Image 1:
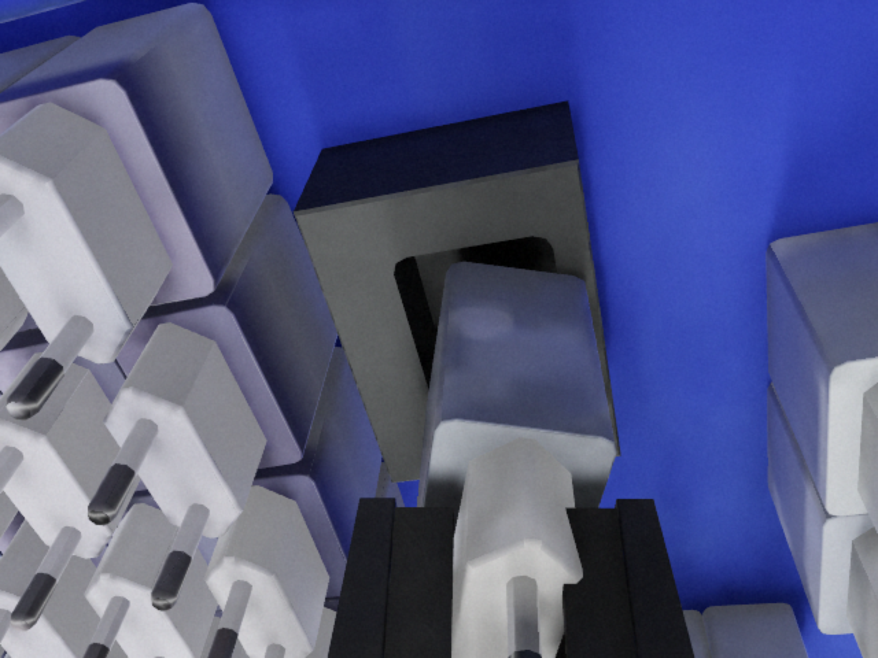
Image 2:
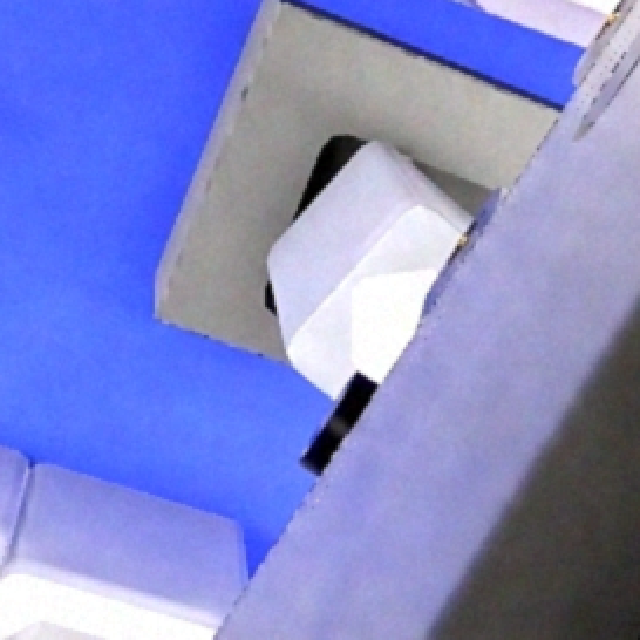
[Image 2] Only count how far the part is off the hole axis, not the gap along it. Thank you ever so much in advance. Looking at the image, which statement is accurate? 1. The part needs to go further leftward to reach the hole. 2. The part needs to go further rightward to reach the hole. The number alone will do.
2

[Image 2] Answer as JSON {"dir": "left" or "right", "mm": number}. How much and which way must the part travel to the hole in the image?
{"dir": "right", "mm": 2.0}

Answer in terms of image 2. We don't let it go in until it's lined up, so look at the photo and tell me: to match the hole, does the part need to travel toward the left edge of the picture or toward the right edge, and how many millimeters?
Toward the right edge, 2.0 mm

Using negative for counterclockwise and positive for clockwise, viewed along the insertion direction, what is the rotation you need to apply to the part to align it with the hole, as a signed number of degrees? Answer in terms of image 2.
-20°

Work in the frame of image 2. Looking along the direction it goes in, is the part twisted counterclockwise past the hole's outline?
No.

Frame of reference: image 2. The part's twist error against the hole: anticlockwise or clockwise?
The twist error is clockwise.

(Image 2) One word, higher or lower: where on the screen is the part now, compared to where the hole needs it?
lower

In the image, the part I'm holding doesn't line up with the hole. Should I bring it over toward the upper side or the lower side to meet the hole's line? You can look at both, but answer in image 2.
upper

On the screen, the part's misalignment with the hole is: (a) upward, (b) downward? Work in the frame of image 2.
(b) downward
